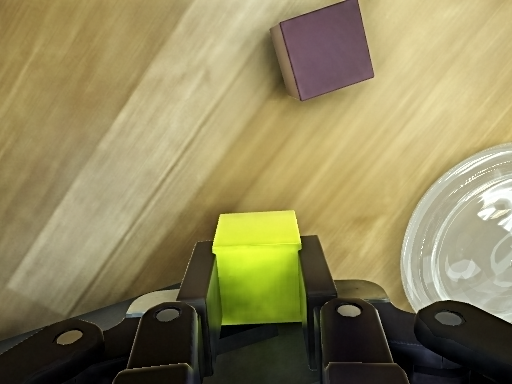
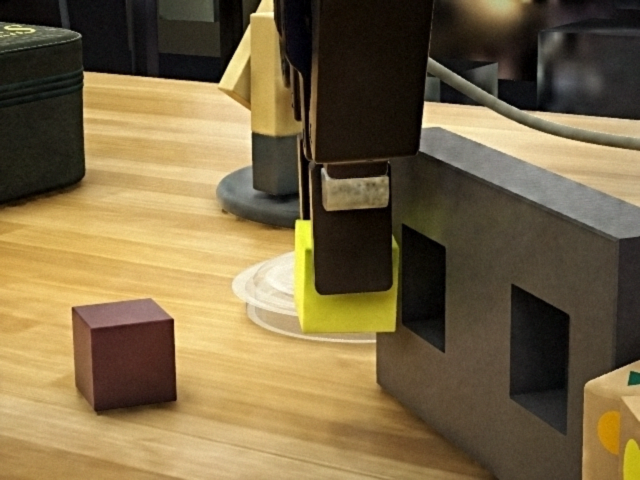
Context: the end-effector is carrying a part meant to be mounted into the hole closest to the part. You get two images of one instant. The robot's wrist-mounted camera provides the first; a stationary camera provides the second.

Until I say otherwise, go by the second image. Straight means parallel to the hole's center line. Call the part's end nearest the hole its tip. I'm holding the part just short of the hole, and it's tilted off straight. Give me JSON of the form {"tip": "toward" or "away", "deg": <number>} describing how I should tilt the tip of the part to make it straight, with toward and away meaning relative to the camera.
{"tip": "away", "deg": 13}

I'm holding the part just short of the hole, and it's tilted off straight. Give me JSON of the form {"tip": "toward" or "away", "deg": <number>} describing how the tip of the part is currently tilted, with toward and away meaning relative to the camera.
{"tip": "toward", "deg": 13}

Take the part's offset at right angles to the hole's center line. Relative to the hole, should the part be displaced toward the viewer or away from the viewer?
Toward the viewer

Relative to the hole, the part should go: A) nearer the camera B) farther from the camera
A

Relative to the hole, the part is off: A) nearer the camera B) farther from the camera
B

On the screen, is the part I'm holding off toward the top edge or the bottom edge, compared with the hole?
top

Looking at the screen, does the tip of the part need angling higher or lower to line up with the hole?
Higher
